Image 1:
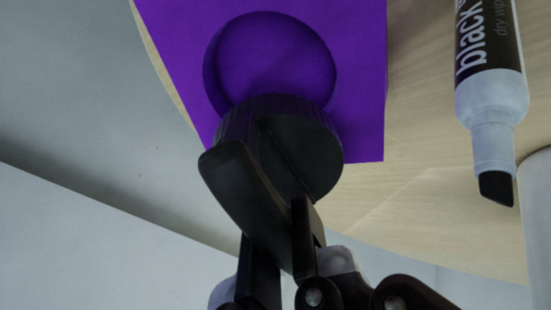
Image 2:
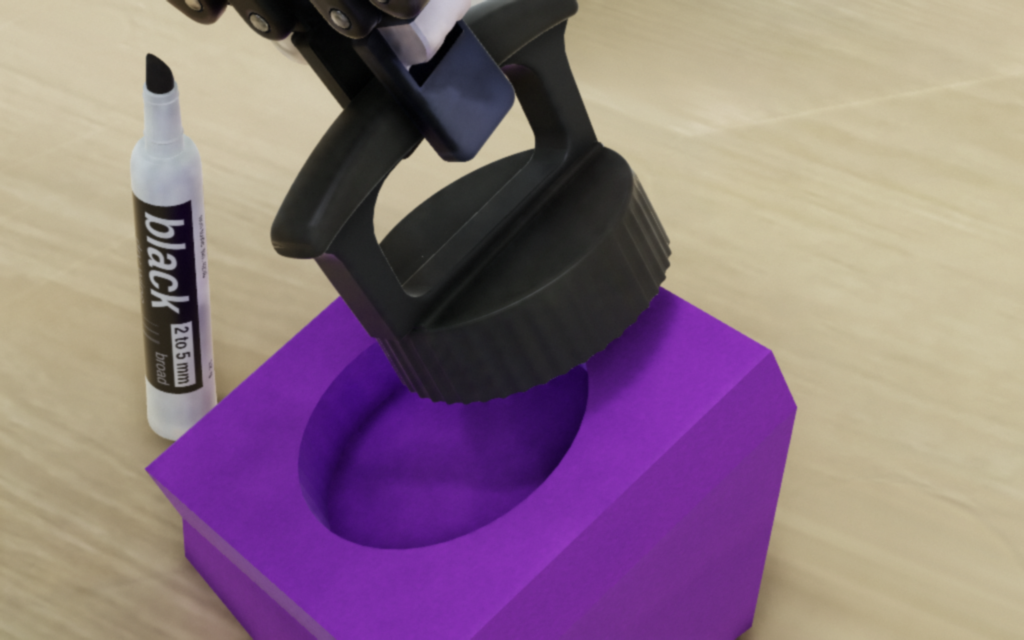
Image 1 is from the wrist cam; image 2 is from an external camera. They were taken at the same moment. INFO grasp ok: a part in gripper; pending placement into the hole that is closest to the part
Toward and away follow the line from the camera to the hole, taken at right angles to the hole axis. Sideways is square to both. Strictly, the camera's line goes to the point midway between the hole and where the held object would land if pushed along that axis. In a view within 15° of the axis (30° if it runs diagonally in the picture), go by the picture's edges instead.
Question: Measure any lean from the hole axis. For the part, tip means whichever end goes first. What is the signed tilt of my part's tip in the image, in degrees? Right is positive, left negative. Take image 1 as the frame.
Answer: -12.5°

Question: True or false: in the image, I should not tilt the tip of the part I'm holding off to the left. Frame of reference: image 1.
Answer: True

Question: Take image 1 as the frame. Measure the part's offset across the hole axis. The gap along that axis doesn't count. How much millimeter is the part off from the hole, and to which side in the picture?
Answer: 15 mm to the right

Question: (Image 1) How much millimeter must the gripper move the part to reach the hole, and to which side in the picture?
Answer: 15 mm to the left

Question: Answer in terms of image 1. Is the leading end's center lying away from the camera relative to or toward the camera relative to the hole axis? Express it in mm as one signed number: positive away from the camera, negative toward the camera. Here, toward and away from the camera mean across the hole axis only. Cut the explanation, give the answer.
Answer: 28

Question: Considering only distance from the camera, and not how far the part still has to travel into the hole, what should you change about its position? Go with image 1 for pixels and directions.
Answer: Move it closer to the camera
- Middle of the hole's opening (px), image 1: (267, 87)
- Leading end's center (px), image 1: (275, 147)
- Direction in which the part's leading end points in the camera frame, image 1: [-0.05, -0.64, 0.77]
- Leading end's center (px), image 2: (532, 304)
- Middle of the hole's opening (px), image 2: (440, 421)
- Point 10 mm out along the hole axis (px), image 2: (423, 393)
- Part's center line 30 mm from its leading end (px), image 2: (474, 200)
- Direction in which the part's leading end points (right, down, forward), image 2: [0.43, 0.77, 0.48]
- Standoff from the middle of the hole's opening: 9 mm
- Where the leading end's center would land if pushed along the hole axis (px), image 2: (546, 331)
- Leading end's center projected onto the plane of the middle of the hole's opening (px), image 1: (278, 138)
